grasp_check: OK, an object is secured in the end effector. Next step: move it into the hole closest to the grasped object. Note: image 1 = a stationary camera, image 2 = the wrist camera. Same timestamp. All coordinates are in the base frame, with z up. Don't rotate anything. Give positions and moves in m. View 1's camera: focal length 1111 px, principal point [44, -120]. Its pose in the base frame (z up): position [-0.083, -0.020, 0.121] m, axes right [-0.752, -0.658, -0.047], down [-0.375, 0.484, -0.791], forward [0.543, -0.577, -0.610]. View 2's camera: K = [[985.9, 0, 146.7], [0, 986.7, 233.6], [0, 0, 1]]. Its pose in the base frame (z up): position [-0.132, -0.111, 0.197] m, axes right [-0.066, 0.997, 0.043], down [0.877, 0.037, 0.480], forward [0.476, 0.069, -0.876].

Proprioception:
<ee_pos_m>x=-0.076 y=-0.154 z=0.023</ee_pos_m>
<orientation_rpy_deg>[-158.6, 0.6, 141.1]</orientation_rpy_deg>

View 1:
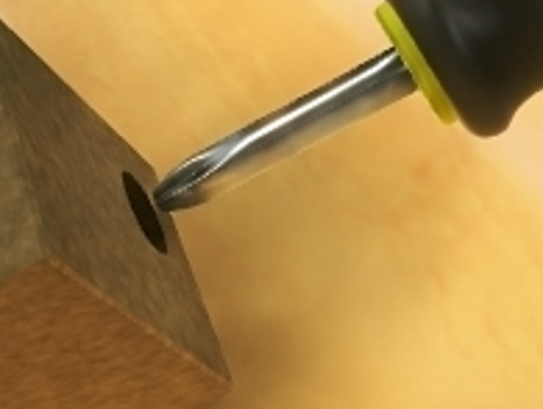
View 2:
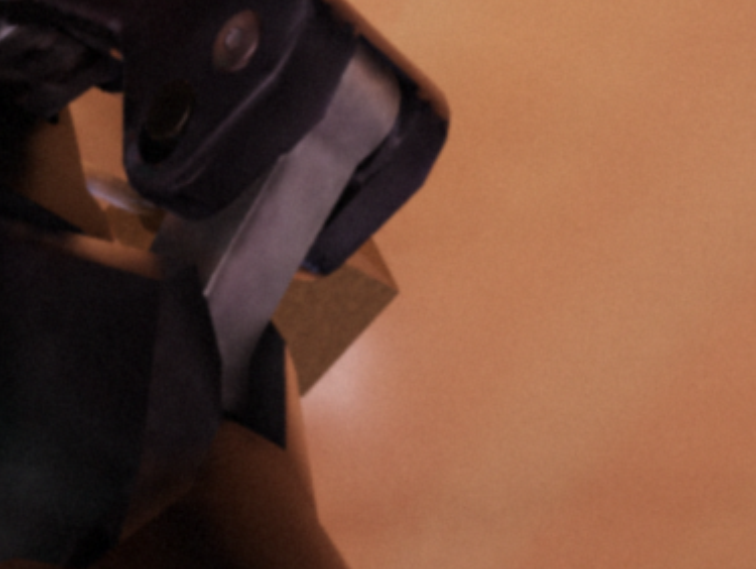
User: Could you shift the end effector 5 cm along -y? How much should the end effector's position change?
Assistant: x=0.000 y=-0.050 z=0.000

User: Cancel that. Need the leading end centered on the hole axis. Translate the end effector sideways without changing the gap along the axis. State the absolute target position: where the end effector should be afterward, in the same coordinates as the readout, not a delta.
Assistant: x=-0.076 y=-0.154 z=0.023
